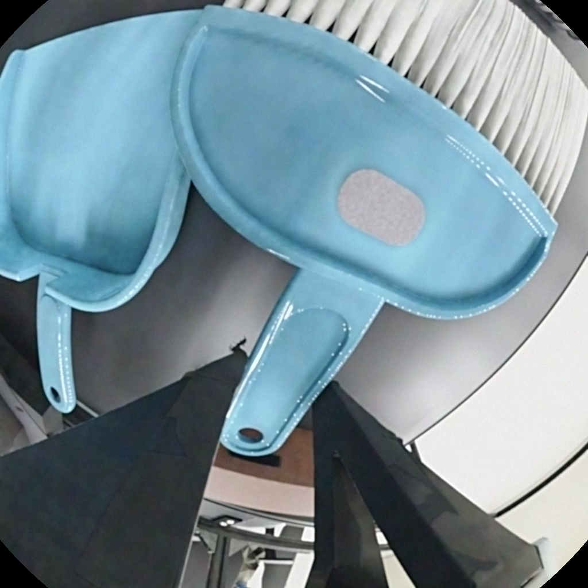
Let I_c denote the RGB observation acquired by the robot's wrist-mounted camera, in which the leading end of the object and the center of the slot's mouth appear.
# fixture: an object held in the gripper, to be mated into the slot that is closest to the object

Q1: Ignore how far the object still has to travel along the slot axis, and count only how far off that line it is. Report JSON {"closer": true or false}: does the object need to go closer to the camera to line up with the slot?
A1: {"closer": false}
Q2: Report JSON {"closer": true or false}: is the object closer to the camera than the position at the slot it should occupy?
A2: {"closer": true}
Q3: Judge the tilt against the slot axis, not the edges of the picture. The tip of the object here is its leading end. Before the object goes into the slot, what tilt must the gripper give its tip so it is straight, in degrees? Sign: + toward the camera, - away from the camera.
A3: -3°
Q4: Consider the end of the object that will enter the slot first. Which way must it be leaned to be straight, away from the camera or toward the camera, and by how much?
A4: Away from the camera, 3°
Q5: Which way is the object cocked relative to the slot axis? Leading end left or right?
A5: Left
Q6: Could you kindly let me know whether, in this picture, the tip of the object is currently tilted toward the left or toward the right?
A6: The tip is tilted toward the left.
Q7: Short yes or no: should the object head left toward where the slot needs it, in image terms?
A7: No
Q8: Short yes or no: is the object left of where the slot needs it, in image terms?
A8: Yes
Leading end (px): [239, 447]
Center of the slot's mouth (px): [254, 456]
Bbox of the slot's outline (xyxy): [228, 443, 279, 468]
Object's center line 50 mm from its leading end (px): [289, 373]
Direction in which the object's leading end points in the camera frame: [-0.44, 0.83, 0.35]
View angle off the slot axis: 32°
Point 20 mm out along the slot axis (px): [266, 438]
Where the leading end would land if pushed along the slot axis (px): [228, 468]
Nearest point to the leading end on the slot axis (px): [269, 434]
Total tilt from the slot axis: 5°
